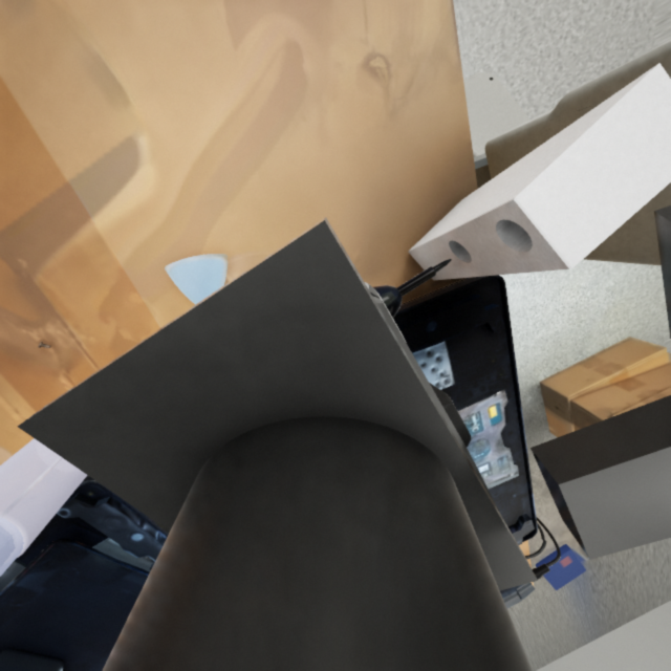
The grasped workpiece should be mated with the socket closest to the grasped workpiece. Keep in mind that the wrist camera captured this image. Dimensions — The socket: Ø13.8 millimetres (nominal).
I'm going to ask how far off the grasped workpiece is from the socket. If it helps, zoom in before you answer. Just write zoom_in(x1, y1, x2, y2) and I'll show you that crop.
zoom_in(360, 210, 510, 360)
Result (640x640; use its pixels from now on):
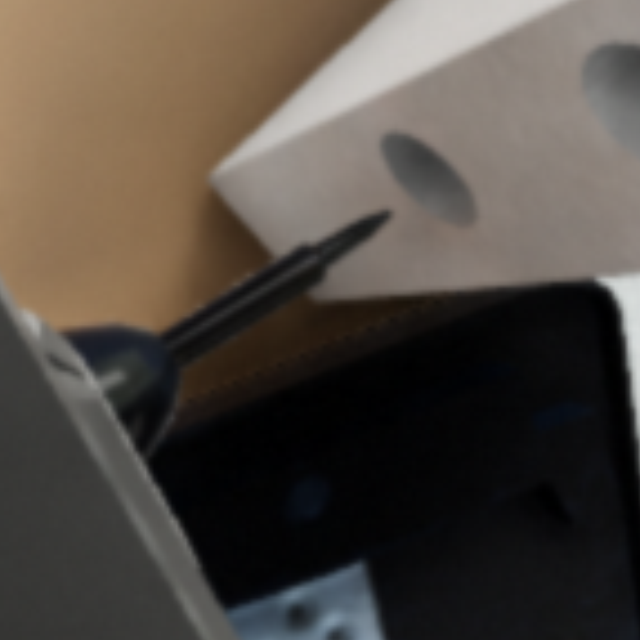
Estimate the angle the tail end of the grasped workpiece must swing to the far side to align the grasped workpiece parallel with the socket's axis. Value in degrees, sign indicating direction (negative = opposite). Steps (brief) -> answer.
If it were straight, the grasped workpiece would be seen about 71° from end-on
It's seen about 70° from end-on
Its tail end leans 71 - 70 = 1° to the near side, so its leading end points to the far side
=> 1
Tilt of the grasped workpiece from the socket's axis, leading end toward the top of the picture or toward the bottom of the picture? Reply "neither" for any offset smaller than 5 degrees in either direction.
Down
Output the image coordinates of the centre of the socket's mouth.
(427, 180)
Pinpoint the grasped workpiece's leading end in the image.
(390, 212)
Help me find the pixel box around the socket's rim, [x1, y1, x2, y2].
[380, 131, 477, 226]
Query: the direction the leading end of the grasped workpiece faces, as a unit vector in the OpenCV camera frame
[0.84, -0.53, -0.10]
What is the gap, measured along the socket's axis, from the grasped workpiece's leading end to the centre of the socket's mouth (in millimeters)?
4.4
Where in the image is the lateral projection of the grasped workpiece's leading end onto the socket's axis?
(397, 208)
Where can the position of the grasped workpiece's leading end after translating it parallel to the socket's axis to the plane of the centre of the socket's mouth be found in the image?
(420, 184)
